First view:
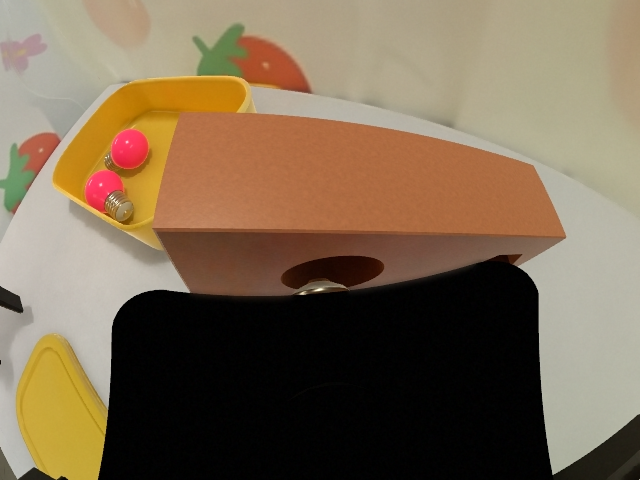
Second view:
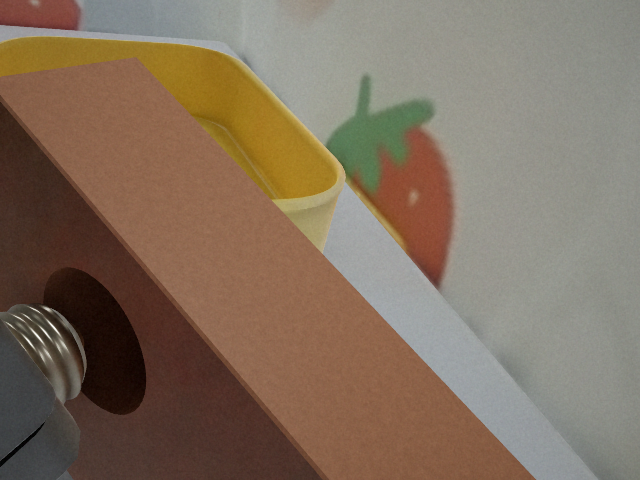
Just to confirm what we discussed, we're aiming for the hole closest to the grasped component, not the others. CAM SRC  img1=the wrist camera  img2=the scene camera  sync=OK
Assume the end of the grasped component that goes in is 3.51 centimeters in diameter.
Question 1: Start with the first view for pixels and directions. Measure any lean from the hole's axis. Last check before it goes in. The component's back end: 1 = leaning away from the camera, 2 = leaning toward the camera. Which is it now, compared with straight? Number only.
1

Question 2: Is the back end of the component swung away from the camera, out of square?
Yes

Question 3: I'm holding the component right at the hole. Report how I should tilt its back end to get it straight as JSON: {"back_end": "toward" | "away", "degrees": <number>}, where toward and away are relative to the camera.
{"back_end": "toward", "degrees": 3}

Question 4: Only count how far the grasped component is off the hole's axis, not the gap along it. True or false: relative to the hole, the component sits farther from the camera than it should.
True

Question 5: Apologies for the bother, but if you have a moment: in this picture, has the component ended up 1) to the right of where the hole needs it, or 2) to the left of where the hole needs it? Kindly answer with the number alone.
2

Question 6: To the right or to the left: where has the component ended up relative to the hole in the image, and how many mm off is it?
To the left, 5 mm

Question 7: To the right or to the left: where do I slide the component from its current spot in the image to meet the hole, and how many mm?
To the right, 5 mm
